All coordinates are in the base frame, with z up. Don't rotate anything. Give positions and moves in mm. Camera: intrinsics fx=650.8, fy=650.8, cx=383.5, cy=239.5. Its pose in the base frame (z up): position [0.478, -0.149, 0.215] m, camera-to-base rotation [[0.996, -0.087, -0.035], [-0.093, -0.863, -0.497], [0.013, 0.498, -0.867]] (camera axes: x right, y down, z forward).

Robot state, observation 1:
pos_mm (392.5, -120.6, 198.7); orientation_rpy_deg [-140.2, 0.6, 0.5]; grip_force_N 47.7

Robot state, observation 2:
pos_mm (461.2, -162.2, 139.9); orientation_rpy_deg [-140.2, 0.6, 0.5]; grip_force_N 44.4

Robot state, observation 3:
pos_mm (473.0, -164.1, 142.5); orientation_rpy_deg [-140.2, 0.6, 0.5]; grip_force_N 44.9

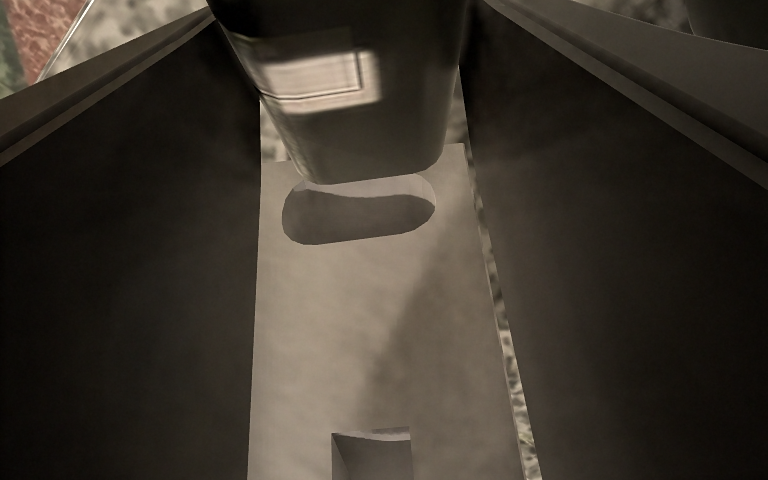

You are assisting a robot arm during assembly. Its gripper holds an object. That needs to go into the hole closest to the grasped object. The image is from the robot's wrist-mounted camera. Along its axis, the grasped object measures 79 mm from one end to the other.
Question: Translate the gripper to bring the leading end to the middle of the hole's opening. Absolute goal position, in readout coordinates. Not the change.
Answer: (469.7, -177.1, 137.3)
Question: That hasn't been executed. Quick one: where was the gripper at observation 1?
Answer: (392.5, -120.6, 198.7)
